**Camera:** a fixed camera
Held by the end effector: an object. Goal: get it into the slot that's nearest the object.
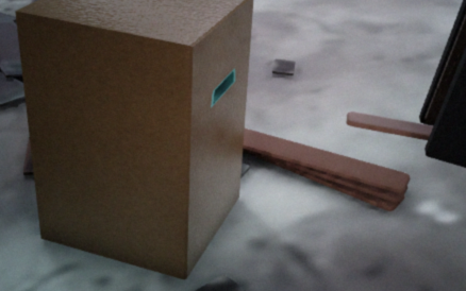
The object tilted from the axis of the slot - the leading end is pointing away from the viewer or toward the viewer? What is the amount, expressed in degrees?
toward, 9 deg

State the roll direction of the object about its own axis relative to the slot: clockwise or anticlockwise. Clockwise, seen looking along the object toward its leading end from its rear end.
clockwise

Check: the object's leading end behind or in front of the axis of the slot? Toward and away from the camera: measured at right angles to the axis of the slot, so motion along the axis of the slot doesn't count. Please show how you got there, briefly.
Leading end at (346, 117), slot at (224, 86)
Gap along the axis ≈ 31.7 mm
Pushed straight in, it lands at (230, 92)
Its miss has a component of 8.0 px away from the viewer
Scale that way ≈ 1.13 px/mm
Offset = 8.0 / 1.13 = 7.1 mm
Answer: behind

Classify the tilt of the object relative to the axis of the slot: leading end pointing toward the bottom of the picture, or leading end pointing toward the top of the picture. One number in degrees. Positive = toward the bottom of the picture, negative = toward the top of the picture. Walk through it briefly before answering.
Leading end at (346, 117)
10 mm back along its center line: (385, 124)
If it were straight, that would be at (385, 125)
The difference has a component of 1.1 px toward the top of the picture
At about 3.94 px/mm, that's 1.1 / 3.94 = 0.3 mm
Its rear end leans asin(0.3 / 10) = 2° that way, so its leading end points toward the bottom of the picture
Answer: 2

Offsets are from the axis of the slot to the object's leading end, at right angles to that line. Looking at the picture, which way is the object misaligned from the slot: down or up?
Down
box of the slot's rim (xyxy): [213, 71, 233, 104]
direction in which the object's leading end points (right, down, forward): [-0.98, -0.19, 0.08]
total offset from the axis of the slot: 7.2 mm
